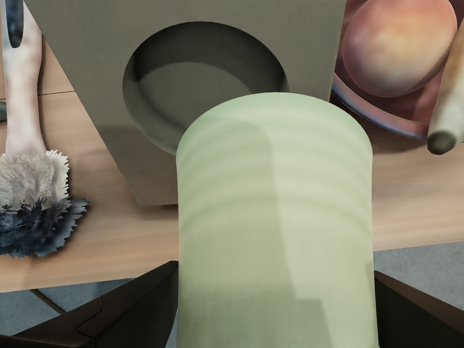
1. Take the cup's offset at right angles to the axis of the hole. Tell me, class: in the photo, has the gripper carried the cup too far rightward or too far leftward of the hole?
It has carried it too far rightward.

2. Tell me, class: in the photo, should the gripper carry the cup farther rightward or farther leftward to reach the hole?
It should carry it farther leftward.

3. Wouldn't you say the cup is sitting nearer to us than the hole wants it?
No

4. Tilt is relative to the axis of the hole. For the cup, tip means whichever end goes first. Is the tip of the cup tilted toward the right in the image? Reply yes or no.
yes

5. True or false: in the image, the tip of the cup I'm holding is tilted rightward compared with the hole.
True
